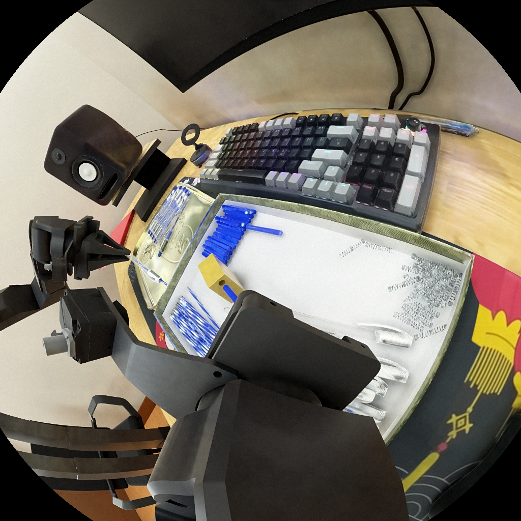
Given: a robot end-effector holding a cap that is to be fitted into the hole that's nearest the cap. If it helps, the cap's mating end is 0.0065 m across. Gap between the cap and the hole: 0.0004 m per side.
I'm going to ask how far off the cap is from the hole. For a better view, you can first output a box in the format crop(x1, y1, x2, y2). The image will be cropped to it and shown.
crop(190, 240, 290, 340)
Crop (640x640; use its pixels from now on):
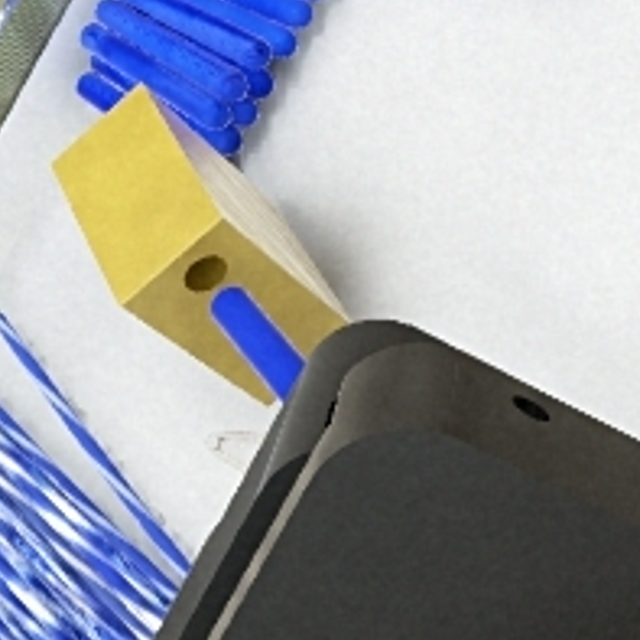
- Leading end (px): (228, 303)
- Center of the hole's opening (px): (205, 274)
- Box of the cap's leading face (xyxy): [209, 284, 246, 320]
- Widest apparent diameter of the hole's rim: 47 px
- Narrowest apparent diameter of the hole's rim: 32 px
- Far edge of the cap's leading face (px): (236, 316)
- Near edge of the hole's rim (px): (197, 260)
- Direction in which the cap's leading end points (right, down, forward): [-0.57, -0.45, 0.69]
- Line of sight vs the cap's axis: 44.9 degrees
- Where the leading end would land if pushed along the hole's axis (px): (213, 277)
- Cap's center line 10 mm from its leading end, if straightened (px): (254, 346)
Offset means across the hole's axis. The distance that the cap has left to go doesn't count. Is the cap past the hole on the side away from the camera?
Yes
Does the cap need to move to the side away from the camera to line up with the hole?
No
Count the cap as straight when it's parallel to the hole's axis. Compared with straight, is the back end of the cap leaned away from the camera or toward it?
Toward the camera
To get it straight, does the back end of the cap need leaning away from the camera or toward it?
Away from the camera
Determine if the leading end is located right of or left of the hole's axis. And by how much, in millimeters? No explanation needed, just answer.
0.8 mm right
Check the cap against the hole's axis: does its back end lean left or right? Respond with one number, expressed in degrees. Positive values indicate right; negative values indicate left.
6.6
